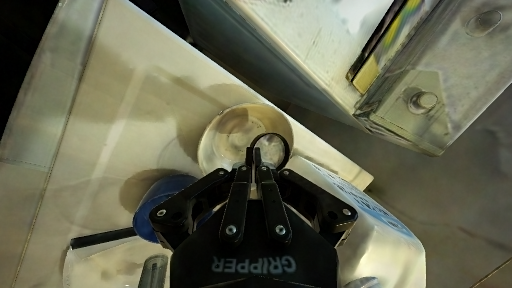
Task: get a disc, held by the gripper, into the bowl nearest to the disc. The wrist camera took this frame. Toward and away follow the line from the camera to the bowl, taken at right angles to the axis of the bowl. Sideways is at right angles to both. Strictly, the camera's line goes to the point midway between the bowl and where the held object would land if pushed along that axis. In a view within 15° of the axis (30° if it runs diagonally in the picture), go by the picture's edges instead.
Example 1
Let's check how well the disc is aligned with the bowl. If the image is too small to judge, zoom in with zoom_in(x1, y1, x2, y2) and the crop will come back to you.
zoom_in(130, 40, 360, 270)
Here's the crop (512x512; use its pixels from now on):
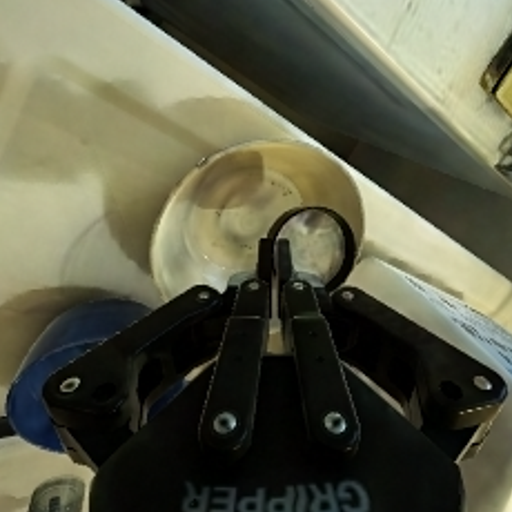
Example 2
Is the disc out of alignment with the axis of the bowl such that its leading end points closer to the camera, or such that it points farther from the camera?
farther
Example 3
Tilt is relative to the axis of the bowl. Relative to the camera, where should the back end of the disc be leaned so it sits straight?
Away from the camera
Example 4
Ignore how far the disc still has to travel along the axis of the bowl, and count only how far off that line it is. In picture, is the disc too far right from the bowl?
Yes
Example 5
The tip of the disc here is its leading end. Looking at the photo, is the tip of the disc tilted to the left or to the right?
To the left.
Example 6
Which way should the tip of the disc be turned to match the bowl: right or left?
Right
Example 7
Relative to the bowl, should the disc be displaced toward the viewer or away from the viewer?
Away from the viewer
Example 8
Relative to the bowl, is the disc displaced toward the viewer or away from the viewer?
Toward the viewer
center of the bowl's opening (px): [268, 251]
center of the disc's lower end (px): [305, 249]
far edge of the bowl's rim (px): [313, 311]
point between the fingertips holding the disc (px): [274, 254]
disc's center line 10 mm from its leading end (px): [313, 252]
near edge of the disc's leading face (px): [279, 215]
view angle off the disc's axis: 25°
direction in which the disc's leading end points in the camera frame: [-0.32, -0.11, 0.94]
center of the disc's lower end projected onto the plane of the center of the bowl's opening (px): [290, 230]
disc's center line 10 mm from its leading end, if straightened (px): [312, 258]
